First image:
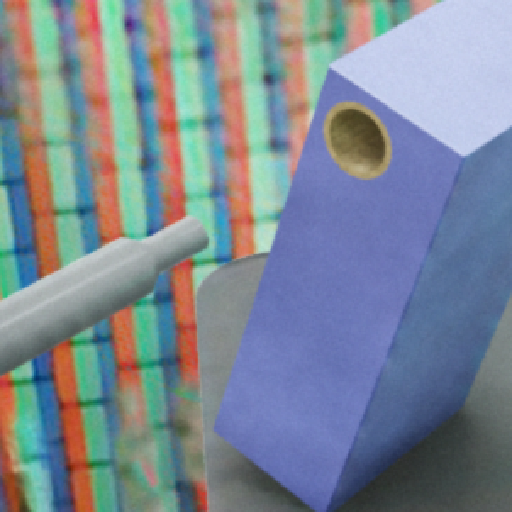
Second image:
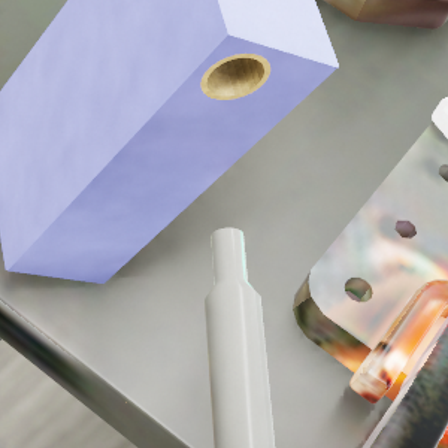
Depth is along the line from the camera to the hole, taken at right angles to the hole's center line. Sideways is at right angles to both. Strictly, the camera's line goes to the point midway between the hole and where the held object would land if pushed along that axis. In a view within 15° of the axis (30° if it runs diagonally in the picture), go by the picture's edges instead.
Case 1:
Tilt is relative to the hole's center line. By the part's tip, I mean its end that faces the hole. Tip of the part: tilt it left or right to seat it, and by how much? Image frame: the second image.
Left by 9°

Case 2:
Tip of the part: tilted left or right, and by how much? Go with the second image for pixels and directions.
Right by 9°

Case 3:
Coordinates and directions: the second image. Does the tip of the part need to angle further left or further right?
Further left

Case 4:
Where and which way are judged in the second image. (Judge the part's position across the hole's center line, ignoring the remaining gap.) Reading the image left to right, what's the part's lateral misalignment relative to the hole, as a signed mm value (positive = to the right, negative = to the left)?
-9.9 mm

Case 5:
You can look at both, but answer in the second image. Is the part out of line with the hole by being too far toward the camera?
No

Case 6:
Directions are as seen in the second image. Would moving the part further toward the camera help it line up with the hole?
Yes
